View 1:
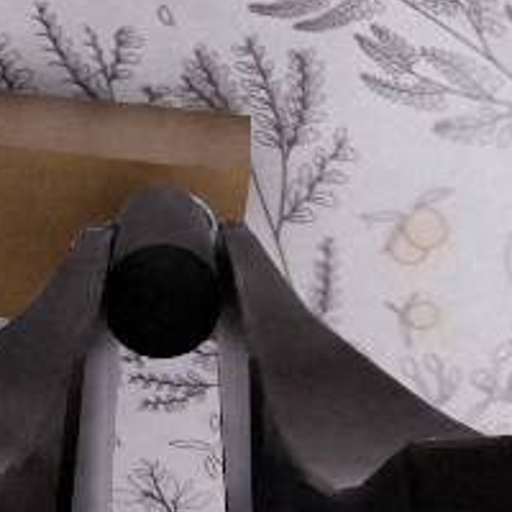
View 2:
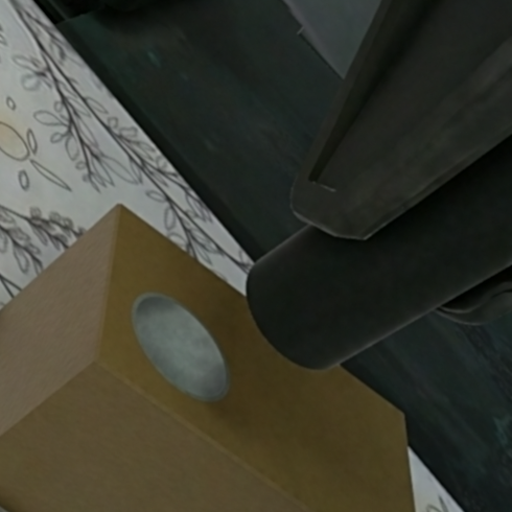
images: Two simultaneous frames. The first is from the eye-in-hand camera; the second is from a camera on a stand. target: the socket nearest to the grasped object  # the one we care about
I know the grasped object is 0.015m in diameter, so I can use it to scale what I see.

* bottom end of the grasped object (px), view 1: (161, 232)
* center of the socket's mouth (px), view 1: (170, 234)
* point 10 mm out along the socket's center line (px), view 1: (165, 259)
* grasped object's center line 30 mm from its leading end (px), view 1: (161, 288)
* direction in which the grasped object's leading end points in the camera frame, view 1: [-0.05, -0.22, 0.97]
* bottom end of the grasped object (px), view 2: (295, 313)
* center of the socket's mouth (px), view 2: (181, 345)
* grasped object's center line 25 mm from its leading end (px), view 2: (467, 202)
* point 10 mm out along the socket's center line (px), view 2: (236, 303)
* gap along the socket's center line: 19 mm
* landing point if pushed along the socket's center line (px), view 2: (183, 394)
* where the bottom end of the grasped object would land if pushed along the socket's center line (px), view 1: (169, 187)
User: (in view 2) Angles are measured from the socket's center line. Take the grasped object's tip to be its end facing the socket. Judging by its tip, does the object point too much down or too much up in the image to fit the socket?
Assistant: up
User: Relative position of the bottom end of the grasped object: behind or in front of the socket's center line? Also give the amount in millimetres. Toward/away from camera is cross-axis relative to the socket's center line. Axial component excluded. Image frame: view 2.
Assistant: in front, 7 mm
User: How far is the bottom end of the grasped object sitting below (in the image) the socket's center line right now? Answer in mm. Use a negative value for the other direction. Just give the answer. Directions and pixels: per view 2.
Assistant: 5
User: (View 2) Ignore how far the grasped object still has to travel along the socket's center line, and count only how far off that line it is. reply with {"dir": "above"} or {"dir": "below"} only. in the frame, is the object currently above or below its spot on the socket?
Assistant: {"dir": "below"}
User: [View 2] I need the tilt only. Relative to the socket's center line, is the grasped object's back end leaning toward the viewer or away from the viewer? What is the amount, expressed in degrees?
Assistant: toward, 12°
